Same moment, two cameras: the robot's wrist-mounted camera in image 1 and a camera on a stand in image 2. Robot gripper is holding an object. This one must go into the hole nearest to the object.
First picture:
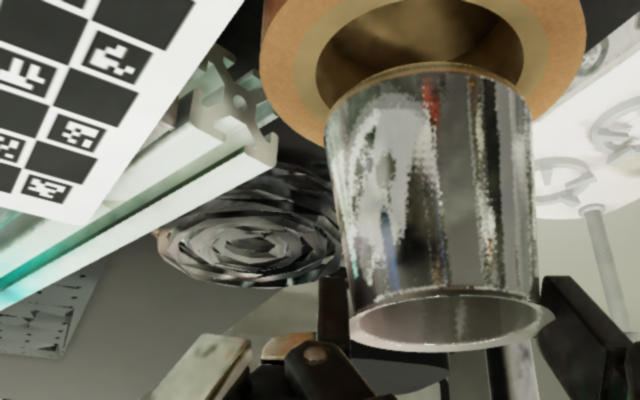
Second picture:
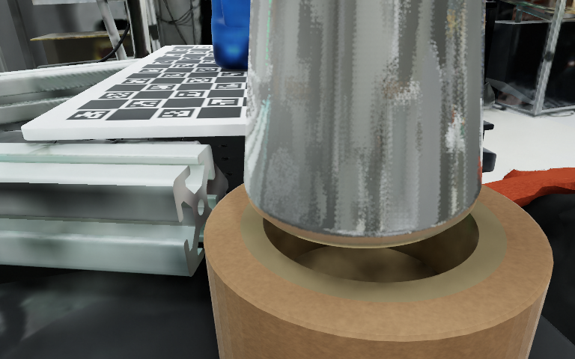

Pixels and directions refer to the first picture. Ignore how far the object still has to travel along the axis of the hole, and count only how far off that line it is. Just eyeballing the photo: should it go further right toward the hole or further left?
It should go further left.
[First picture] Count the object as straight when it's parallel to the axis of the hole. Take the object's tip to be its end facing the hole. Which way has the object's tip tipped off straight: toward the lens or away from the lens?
Toward the lens, by 2°.
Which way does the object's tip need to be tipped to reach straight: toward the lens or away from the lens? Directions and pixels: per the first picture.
Away from the lens, by 2°.
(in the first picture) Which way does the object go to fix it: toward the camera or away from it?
Toward the camera, 7 mm.
